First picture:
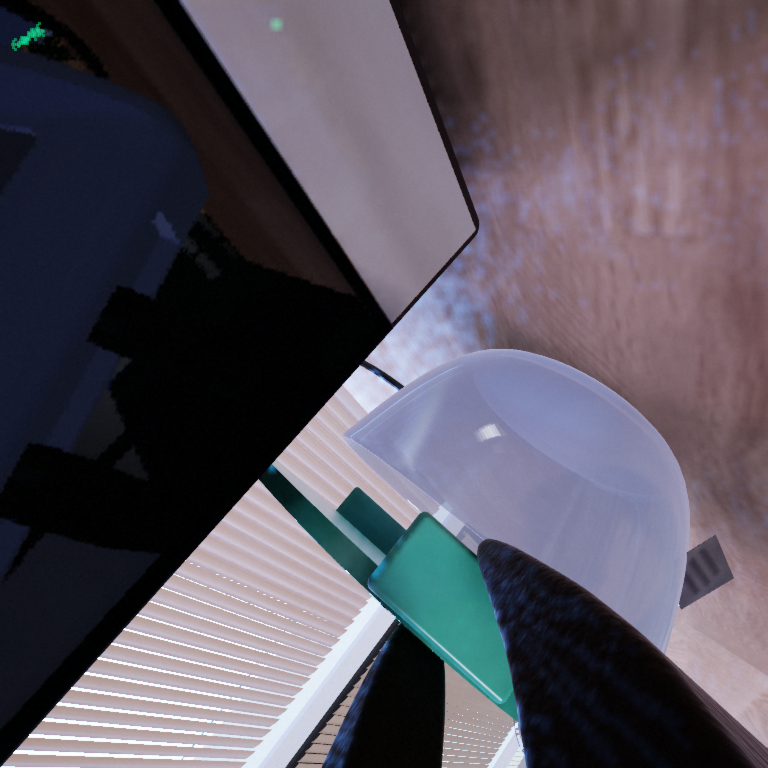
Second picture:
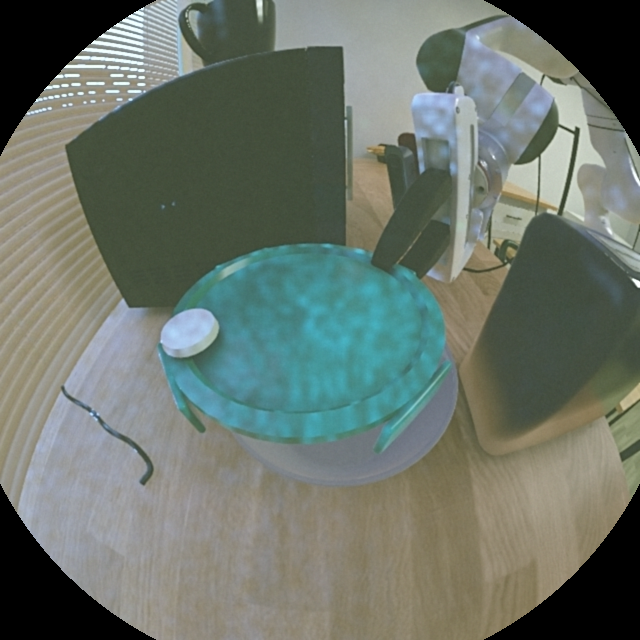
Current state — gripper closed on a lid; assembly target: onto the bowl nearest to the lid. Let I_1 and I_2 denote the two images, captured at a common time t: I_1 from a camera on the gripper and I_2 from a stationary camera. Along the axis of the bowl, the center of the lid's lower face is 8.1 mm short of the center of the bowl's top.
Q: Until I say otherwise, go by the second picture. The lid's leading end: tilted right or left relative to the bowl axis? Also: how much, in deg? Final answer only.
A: 2 degrees left
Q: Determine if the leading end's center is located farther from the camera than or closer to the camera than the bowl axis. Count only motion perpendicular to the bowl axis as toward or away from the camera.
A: Farther
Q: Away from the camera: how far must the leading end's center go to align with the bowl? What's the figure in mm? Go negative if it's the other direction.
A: -12.1
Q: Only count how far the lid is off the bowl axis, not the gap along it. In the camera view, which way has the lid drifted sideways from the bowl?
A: To the left
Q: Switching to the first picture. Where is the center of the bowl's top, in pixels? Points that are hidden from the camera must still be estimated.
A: [470, 547]
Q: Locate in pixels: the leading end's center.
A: [416, 527]
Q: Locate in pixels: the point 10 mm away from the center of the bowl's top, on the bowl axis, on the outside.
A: [455, 568]
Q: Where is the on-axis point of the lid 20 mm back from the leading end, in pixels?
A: [385, 567]
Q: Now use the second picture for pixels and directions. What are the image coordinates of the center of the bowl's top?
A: [338, 357]
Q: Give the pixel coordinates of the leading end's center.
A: [304, 333]
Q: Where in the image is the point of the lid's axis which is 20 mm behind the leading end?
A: [302, 305]
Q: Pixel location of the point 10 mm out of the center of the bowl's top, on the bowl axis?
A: [338, 346]
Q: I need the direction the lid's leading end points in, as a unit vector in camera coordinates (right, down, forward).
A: [0.01, 0.76, 0.65]
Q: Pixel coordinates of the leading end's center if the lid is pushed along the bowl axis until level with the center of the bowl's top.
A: [305, 343]
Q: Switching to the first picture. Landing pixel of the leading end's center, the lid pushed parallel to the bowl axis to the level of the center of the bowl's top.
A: [428, 512]
